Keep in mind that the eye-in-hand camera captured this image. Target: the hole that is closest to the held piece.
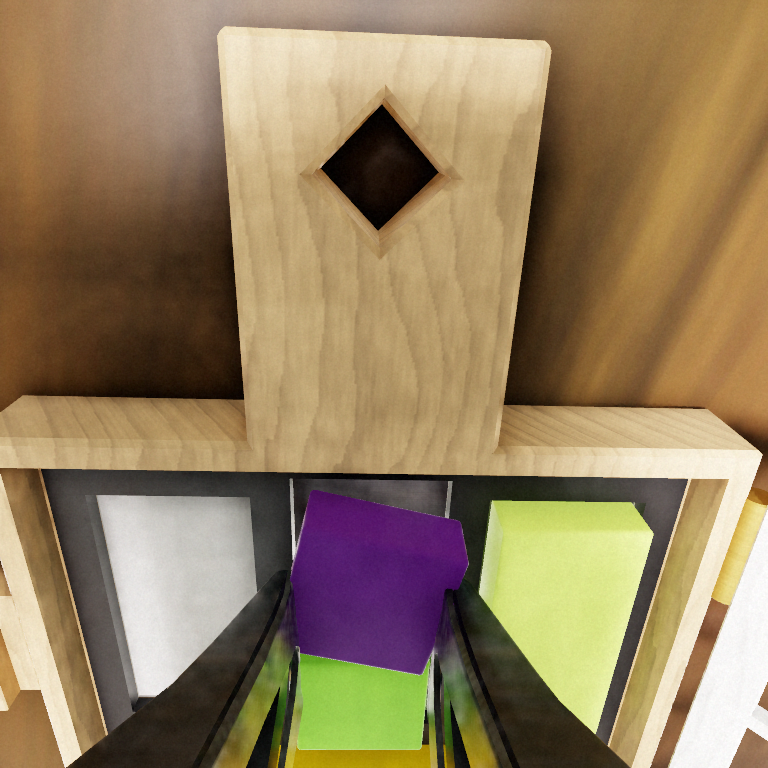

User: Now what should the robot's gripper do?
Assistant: Roll the held piece 13° anticlockwise, as seen from its rear end. Then push it straight in.

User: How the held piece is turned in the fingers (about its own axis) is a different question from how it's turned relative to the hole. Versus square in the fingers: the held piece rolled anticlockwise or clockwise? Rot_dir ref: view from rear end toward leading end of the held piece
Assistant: Clockwise

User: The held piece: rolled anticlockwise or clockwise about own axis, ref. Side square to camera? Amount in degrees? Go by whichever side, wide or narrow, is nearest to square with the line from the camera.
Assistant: Clockwise, 12°
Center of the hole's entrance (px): [369, 544]
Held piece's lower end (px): [368, 561]
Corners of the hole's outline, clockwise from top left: [288, 478], [453, 480], [440, 603], [293, 602]
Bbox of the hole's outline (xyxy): [288, 478, 453, 603]
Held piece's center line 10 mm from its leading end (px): [367, 603]
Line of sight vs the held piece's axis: 42°
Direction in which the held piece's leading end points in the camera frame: [0.00, -0.42, 0.91]
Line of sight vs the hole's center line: 40°
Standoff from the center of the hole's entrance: 4.8 mm
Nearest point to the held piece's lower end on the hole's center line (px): [369, 561]
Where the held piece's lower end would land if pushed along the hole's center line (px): [368, 544]
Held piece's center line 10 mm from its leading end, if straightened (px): [368, 603]
